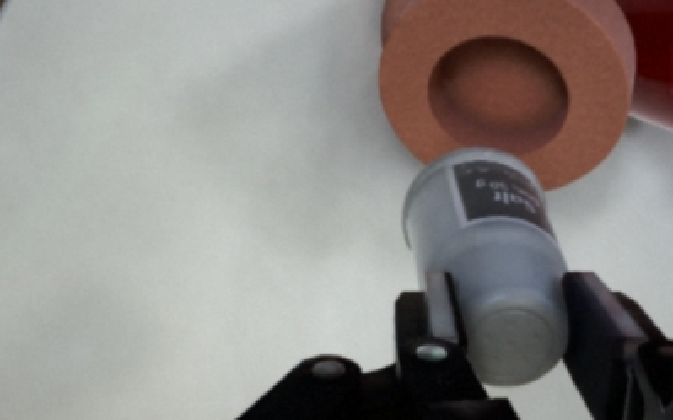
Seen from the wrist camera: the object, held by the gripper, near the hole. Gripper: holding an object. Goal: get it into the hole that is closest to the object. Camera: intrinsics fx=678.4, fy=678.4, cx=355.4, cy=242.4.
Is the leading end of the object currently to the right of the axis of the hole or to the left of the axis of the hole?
Right
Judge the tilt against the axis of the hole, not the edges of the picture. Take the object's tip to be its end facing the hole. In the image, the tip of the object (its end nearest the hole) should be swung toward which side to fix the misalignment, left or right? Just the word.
right
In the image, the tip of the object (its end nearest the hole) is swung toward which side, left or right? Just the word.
left
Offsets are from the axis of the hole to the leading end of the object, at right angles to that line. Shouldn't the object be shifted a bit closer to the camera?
Yes
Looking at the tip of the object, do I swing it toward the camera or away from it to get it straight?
Toward
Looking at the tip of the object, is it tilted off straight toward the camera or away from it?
Away
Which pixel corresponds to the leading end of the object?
(472, 213)
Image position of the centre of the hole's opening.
(495, 100)
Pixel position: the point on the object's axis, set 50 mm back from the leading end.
(495, 294)
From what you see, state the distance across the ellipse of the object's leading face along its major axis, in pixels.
143 px
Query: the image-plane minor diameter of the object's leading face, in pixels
127 px
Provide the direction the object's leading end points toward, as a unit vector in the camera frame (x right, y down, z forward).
[0.03, -0.46, 0.89]
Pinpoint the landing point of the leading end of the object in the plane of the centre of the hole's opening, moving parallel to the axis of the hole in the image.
(500, 134)
